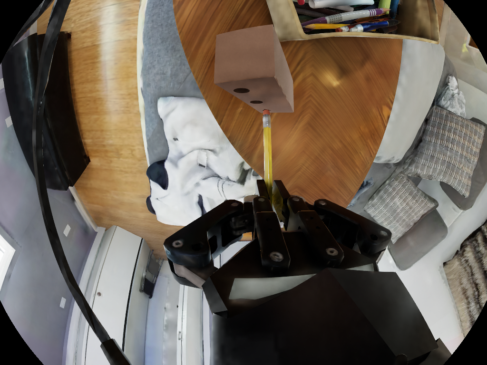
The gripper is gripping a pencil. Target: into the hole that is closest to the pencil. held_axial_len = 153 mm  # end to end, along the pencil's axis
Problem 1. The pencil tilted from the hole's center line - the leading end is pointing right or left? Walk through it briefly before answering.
Leading end at (266, 110)
50 mm back along its center line: (267, 161)
If it were straight, that would be at (265, 162)
The difference has a component of 1.5 px right
At about 1.07 px/mm, that's 1.5 / 1.07 = 1.4 mm
Its back end leans asin(1.4 / 50) = 2° that way, so its leading end points left
Answer: left
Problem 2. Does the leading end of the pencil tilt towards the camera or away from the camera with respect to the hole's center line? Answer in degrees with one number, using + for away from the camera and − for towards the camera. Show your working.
If it were straight, the pencil would be seen about 79° from end-on
It's seen about 63° from end-on
Its back end leans 79 - 63 = 16° towards the camera, so its leading end points away from the camera
Answer: +16
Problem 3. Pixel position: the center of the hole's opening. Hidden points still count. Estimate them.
(256, 102)
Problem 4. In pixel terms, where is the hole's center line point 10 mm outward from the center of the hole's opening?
(256, 112)
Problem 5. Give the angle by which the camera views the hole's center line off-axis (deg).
76 degrees
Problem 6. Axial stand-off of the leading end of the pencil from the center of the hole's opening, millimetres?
8.9 mm
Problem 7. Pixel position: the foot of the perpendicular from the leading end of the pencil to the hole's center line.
(256, 110)
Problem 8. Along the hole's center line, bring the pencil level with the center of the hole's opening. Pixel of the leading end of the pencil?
(266, 102)
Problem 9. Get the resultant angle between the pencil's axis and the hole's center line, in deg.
16 degrees
